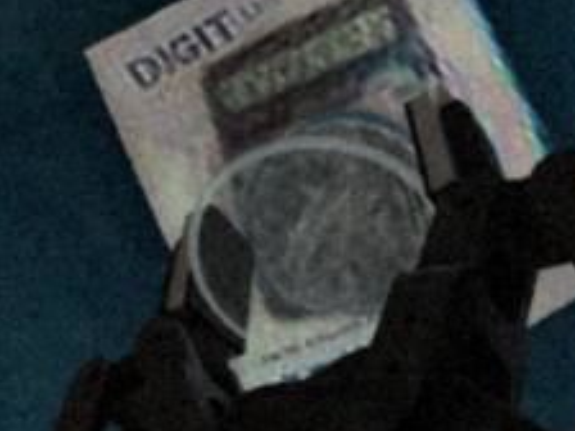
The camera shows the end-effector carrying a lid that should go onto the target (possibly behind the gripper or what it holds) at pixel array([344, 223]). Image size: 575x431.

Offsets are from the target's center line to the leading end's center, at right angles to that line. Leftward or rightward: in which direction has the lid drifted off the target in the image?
Leftward

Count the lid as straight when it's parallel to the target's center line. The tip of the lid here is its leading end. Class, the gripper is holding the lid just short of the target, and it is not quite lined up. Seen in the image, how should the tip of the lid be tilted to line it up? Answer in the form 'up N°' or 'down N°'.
down 17.3°

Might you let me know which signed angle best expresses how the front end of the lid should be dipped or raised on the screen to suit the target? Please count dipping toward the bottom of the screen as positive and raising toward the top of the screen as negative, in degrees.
+17.3°

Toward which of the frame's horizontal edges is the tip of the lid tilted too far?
Toward the top edge
